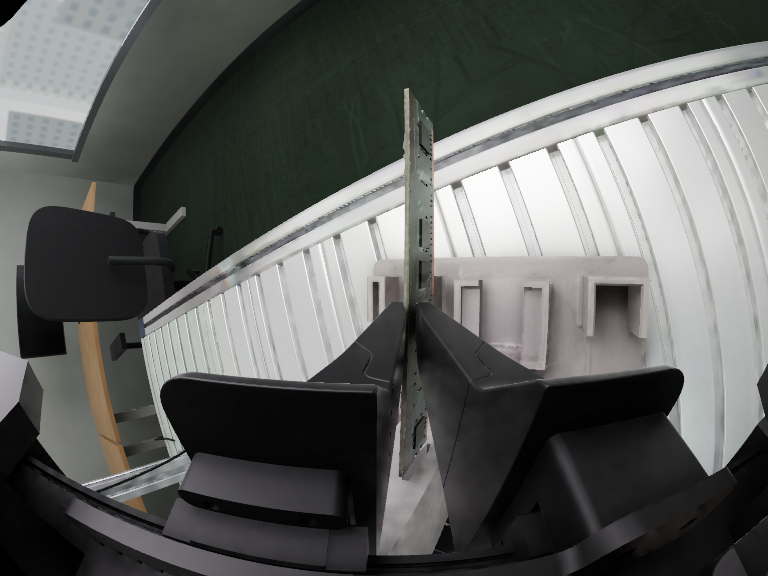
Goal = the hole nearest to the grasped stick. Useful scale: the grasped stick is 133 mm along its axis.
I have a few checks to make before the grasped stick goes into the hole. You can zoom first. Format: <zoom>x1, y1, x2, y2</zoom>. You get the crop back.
<zoom>250, 210, 600, 560</zoom>
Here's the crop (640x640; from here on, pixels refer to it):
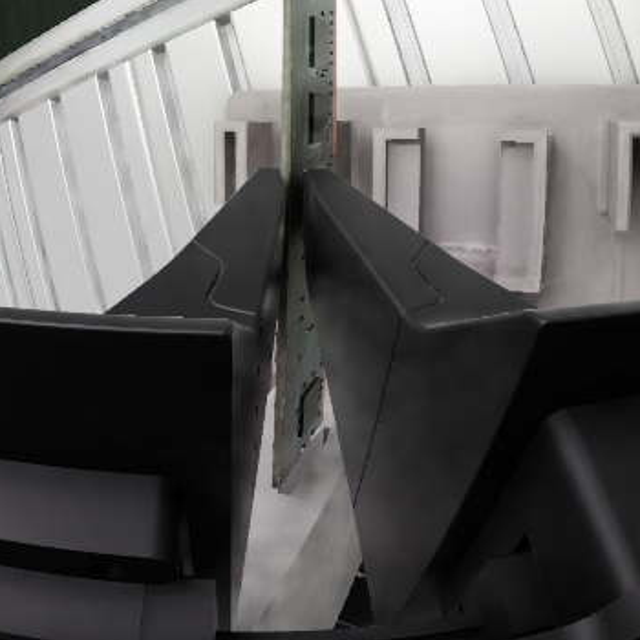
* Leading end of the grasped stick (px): (300, 451)
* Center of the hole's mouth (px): (307, 457)
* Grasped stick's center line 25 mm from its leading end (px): (305, 347)
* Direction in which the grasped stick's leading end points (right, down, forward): [-0.01, 1.00, 0.05]
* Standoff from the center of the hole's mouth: 2.5 mm
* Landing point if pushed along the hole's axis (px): (299, 461)
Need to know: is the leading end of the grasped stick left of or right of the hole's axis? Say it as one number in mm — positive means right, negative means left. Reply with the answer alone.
-1.5
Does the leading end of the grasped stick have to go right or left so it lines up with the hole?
Right
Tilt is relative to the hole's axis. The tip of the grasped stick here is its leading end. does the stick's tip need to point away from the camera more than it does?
no
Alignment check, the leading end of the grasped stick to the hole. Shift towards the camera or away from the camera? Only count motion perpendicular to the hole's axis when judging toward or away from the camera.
Away
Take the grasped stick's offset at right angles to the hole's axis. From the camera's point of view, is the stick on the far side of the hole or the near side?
The near side
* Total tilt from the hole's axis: 2°
